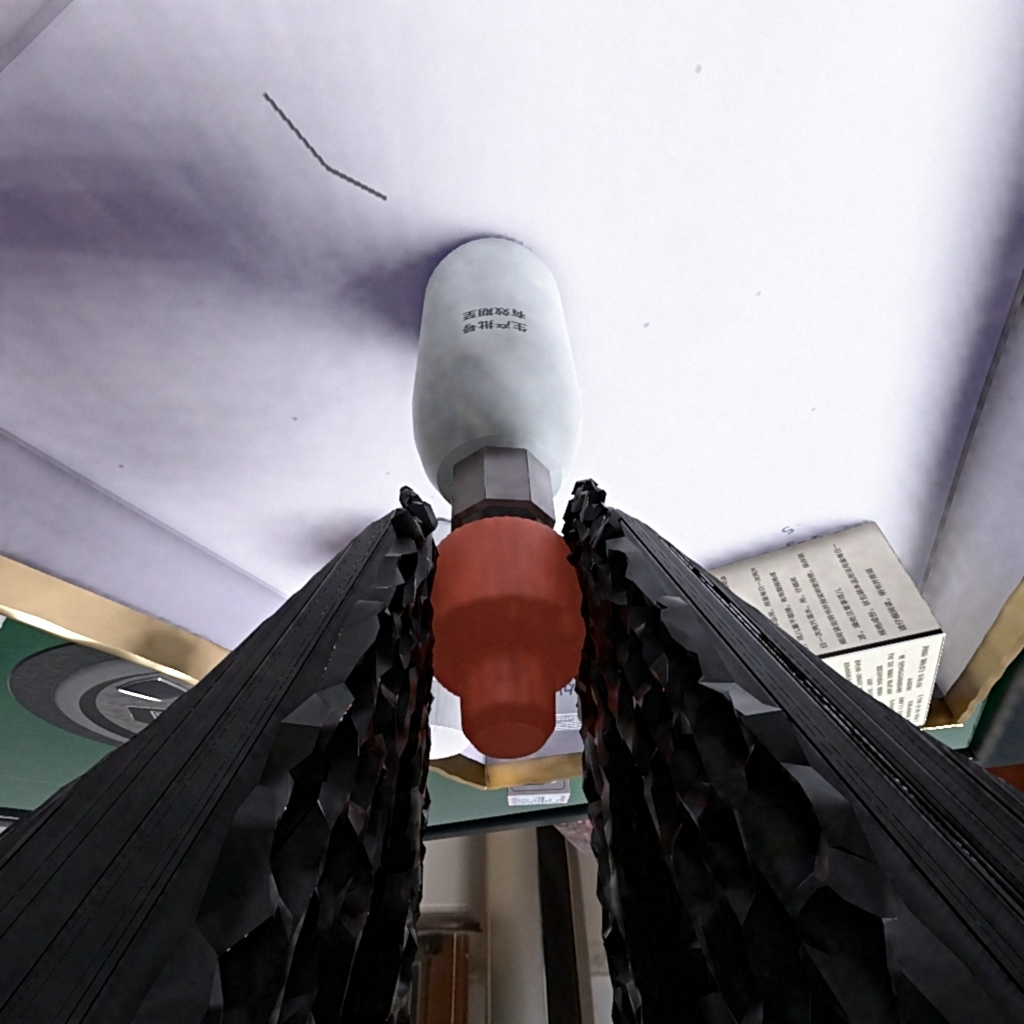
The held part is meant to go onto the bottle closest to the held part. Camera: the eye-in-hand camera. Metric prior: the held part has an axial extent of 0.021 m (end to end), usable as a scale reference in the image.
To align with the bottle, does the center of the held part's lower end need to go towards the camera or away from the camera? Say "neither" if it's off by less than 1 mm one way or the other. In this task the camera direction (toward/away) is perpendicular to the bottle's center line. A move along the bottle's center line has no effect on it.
neither
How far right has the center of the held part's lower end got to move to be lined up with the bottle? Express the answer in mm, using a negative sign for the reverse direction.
0
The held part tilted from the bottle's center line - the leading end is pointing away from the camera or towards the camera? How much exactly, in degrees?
12 degrees away
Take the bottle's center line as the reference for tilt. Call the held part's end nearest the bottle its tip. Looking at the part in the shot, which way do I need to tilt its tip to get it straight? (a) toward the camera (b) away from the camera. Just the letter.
a
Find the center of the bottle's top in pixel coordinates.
[501, 532]
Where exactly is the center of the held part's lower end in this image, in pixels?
[503, 575]
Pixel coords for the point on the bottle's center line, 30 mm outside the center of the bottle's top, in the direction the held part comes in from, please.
[508, 788]
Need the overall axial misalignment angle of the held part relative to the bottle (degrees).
12
